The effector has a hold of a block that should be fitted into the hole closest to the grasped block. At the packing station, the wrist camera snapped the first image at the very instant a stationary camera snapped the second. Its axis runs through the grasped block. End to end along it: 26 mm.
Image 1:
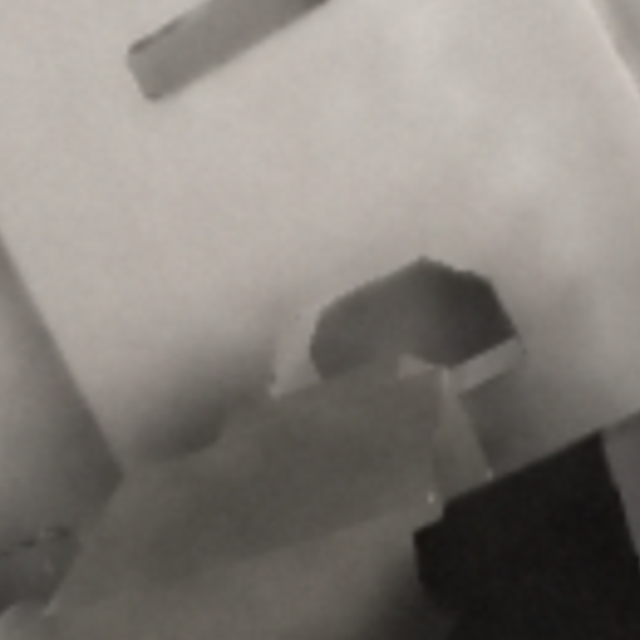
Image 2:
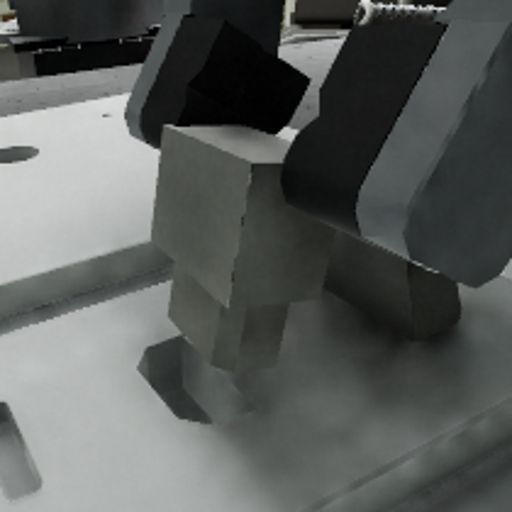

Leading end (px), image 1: (338,434)
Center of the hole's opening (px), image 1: (385,352)
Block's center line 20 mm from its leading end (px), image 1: (295,596)
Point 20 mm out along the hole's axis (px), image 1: (317,433)
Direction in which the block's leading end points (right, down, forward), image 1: [0.18, -0.26, 0.95]
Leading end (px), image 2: (214,336)
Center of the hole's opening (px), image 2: (186,379)
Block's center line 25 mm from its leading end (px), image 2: (245,151)
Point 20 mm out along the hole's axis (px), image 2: (185,258)
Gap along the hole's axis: 9 mm
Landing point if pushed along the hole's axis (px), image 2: (213,385)
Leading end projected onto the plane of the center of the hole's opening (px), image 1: (366,399)

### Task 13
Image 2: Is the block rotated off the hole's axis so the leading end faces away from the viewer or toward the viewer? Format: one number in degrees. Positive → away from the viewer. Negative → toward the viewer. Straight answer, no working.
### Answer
-8

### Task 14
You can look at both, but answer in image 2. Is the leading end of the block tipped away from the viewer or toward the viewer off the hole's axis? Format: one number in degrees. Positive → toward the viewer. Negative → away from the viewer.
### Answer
8

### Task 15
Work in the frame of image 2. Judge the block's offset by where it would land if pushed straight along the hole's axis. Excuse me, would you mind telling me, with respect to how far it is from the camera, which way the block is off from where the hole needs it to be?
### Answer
Too near the camera

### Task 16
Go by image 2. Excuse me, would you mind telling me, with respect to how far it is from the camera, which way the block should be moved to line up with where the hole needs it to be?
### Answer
Farther from the camera

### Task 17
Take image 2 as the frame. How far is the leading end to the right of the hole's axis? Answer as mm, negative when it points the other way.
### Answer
4

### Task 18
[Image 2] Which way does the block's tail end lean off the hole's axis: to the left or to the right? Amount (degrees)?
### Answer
Right, 7°

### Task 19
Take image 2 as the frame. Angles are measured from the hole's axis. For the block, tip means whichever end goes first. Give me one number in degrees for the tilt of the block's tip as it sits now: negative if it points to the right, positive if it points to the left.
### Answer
+7°
